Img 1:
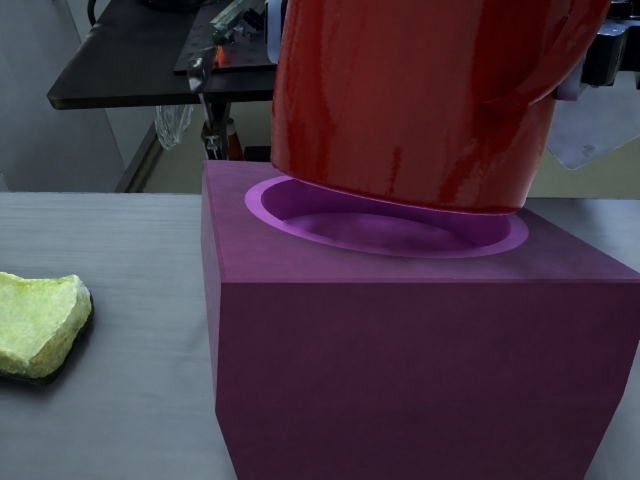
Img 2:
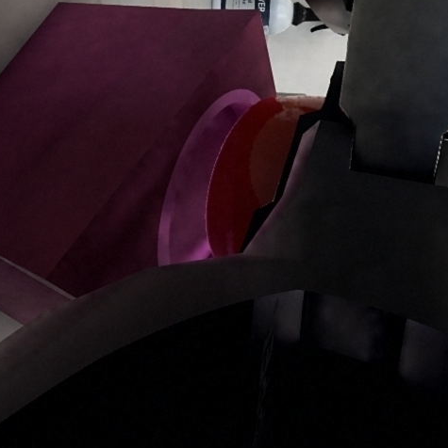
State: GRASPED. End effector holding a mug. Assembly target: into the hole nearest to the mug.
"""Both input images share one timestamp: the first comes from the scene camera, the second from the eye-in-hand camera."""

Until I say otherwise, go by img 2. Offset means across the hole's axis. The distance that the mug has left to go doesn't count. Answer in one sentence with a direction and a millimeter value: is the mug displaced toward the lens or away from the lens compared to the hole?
It is displaced 7.1 mm away from the lens.

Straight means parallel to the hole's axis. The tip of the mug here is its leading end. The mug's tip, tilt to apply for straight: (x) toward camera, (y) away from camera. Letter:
x

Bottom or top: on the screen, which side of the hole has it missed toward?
top

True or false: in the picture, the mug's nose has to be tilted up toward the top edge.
False

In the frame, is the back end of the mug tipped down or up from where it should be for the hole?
down

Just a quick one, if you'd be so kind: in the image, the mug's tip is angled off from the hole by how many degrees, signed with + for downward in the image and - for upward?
-2°
